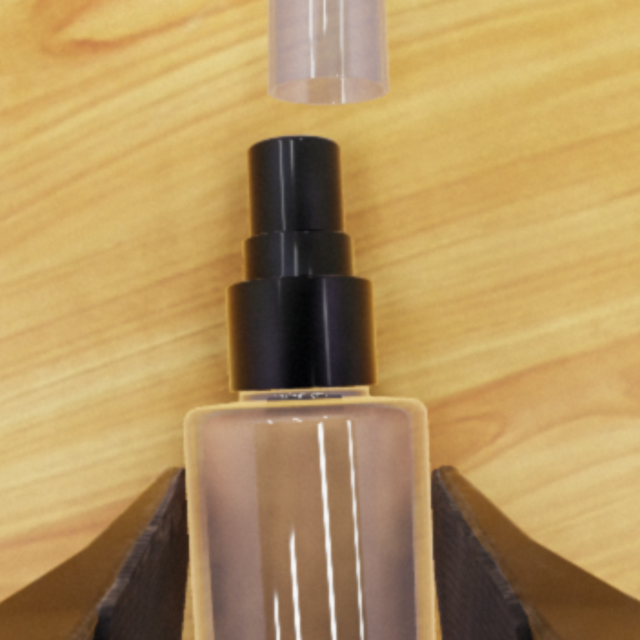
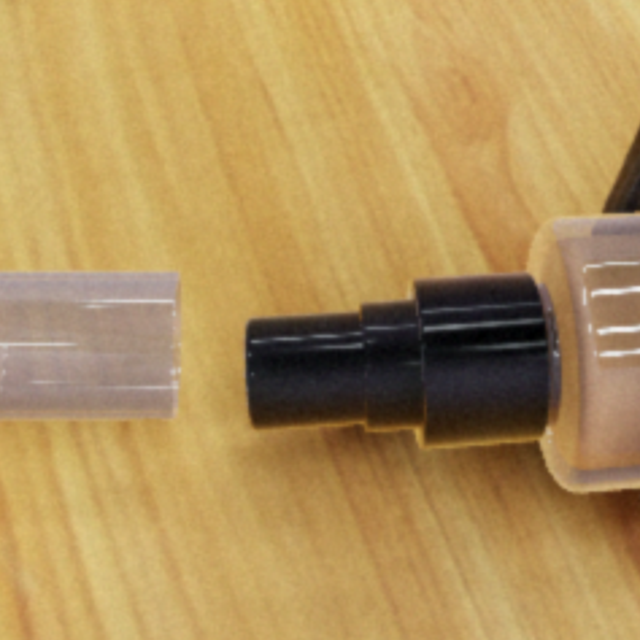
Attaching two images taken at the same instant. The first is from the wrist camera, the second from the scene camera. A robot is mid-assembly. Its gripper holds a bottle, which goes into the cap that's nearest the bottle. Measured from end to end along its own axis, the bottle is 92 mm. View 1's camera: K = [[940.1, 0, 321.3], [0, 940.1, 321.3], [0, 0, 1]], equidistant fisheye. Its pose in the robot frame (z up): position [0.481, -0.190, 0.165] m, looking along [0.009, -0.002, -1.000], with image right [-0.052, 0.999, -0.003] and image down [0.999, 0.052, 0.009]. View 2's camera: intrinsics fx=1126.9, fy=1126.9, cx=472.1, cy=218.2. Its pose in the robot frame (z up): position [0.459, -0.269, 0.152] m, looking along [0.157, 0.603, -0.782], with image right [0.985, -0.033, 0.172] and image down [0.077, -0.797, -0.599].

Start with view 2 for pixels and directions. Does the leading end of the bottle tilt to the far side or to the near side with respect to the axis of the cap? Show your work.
Leading end at (247, 374)
50 mm back along its center line: (622, 348)
If it were straight, that would be at (617, 371)
The difference has a component of 6.9 px to the near side
At about 2.39 px/mm, that's 6.9 / 2.39 = 2.9 mm
Its back end leans asin(2.9 / 50) = 3° that way, so its leading end points to the far side
=> Far side

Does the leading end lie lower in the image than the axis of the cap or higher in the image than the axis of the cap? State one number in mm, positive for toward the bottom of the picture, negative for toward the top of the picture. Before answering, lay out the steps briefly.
Leading end at (247, 374), cap at (177, 345)
Gap along the axis ≈ 9.1 mm
Pushed straight in, it lands at (174, 375)
Its miss has a component of 29.8 px toward the bottom of the picture
Scale that way ≈ 7.77 px/mm
Offset = 29.8 / 7.77 = 3.8 mm
=> 3.8

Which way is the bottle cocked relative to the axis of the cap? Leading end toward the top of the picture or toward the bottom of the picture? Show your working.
Leading end at (247, 374)
50 mm back along its center line: (622, 348)
If it were straight, that would be at (617, 371)
The difference has a component of 23.0 px toward the top of the picture
At about 7.36 px/mm, that's 23.0 / 7.36 = 3.1 mm
Its back end leans asin(3.1 / 50) = 4° that way, so its leading end points toward the bottom of the picture
=> Down

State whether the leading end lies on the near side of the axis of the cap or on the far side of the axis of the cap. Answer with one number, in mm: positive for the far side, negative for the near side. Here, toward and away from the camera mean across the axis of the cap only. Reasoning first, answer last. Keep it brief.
View 2: leading end at (247, 374), cap at (177, 345)
View 1: leading end at (293, 146), cap at (328, 91)
Let g be the gap along the axis, d the offset away from view 2's camera, and s the offset downward in view 2
s ≈ 3.8 mm
In view 2 it looks 8.9 mm out along the axis: 1.0 g + 0.05 d = 8.9
In view 1 it looks -5.5 mm across the axis (right is positive): 0.49 d - 0.87 s = -5.5
Solving: g = 9.1 mm, d = -4.5 mm
=> -4.5
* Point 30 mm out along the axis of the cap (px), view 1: (332, 279)
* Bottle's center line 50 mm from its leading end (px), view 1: (307, 470)
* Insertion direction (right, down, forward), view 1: [-0.02, -1.00, -0.01]
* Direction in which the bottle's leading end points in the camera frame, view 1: [-0.04, -1.00, 0.07]
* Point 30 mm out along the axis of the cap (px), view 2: (403, 344)
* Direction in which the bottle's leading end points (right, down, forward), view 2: [-0.99, 0.05, -0.15]
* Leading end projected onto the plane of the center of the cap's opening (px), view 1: (292, 89)
